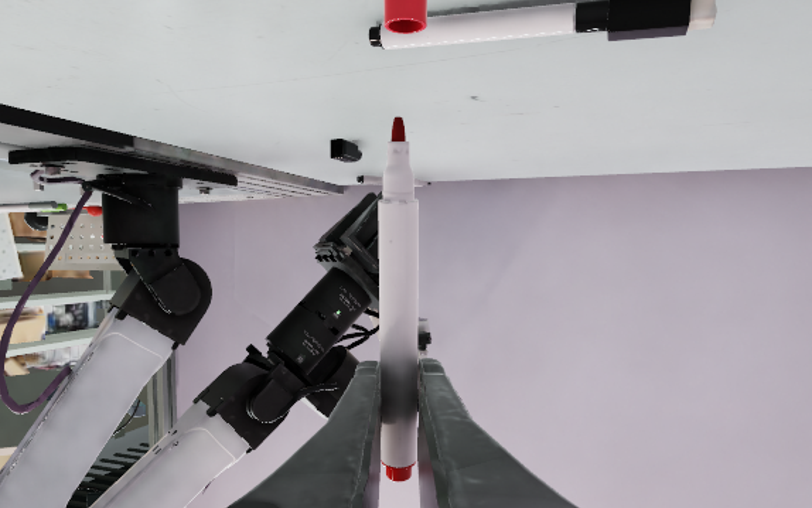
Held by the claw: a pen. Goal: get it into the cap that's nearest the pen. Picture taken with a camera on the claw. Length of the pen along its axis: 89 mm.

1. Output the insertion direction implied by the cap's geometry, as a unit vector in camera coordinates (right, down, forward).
[0.00, -1.00, -0.07]
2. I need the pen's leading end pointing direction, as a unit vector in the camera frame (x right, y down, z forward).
[0.00, -0.96, -0.28]
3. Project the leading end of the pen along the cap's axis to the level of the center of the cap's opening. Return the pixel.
[398, 26]
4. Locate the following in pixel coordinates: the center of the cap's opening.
[405, 26]
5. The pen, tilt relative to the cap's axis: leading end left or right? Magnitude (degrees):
0 deg
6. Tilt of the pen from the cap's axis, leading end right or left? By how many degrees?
0 deg
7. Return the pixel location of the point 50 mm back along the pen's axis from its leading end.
[398, 333]
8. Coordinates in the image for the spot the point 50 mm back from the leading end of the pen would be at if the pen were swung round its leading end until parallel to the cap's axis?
[397, 344]
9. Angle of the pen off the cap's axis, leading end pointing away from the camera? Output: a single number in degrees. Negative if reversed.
-12
